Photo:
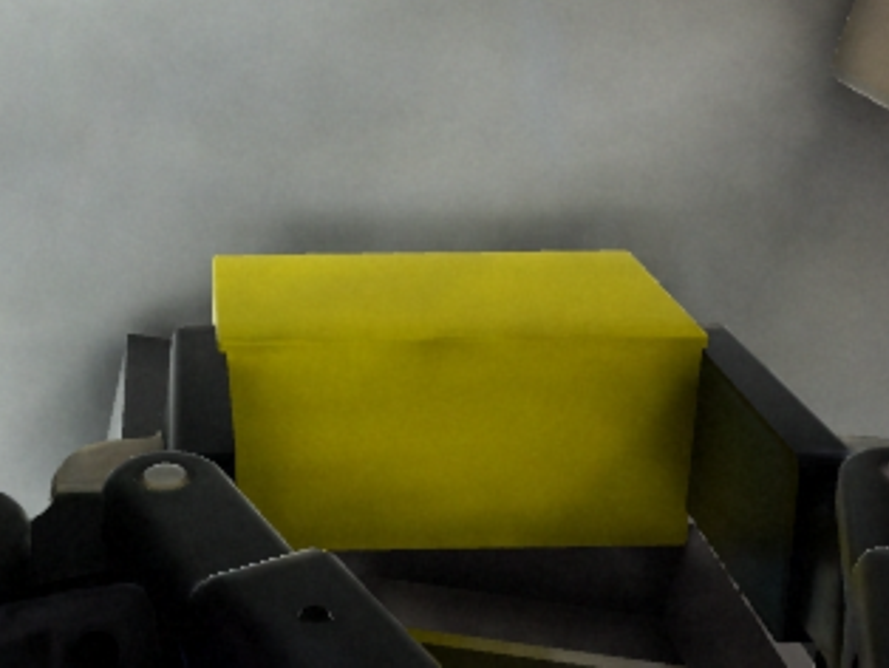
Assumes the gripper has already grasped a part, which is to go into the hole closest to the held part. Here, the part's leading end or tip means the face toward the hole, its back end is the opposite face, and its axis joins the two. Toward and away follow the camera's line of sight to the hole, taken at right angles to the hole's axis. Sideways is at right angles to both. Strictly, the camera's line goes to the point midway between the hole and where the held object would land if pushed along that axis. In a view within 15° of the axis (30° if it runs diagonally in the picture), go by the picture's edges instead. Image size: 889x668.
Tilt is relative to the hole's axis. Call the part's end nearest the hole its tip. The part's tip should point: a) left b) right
a

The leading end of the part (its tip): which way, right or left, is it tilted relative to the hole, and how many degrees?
Right, 11°

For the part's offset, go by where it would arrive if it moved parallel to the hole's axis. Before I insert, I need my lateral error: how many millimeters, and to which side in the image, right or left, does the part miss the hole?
14.2 mm, left
